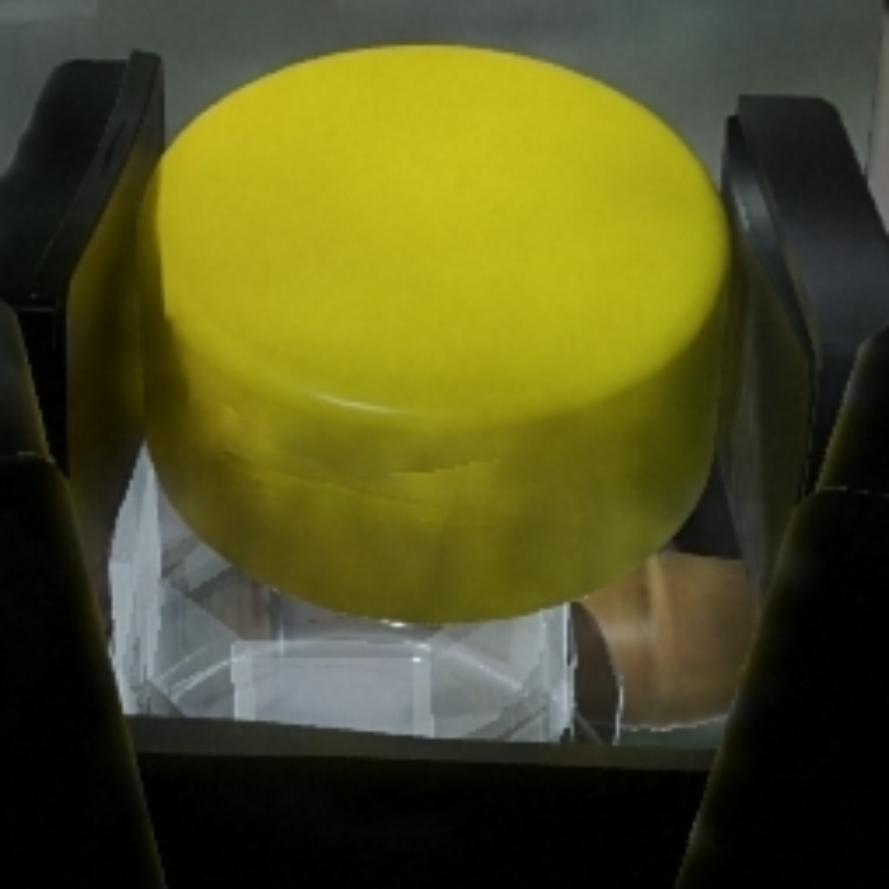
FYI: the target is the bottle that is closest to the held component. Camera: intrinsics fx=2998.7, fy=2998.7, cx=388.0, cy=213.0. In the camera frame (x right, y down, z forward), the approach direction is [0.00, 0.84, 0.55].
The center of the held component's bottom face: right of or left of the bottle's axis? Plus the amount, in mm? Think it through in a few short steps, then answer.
Leading end at (429, 418), bottle at (342, 504)
Gap along the axis ≈ 4.1 mm
Pushed straight on, it lands at (429, 472)
Its miss has a component of 86.4 px right
Scale that way ≈ 16.46 px/mm
Offset = 86.4 / 16.46 = 5.2 mm
Answer: 5.2 mm right

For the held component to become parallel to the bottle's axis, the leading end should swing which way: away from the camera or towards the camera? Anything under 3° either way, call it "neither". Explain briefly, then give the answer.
Leading end at (429, 418)
10 mm back along its center line: (432, 293)
If it were straight, that would be at (430, 282)
The difference has a component of 9.9 px towards the camera
At about 9.72 px/mm, that's 9.9 / 9.72 = 1.0 mm
Its top leans asin(1.0 / 10) = 6° that way, so its leading end points away from the camera
Answer: towards

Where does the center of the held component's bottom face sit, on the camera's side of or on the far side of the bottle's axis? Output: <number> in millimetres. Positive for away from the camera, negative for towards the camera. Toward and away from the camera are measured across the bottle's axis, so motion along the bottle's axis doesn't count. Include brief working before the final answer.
Leading end at (429, 418), bottle at (342, 504)
Gap along the axis ≈ 4.1 mm
Pushed straight on, it lands at (429, 472)
Its miss has a component of 32.6 px away from the camera
Scale that way ≈ 10.28 px/mm
Offset = 32.6 / 10.28 = 3.2 mm
Answer: 3.2

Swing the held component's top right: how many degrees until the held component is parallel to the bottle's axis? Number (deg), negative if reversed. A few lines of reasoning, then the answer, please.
Leading end at (429, 418)
10 mm back along its center line: (432, 293)
If it were straight, that would be at (430, 282)
The difference has a component of 1.8 px right
At about 17.1 px/mm, that's 1.8 / 17.1 = 0.1 mm
Its top leans asin(0.1 / 10) = 1° that way, so its leading end points left
Answer: -1
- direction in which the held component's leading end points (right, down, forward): [-0.01, 0.78, 0.63]
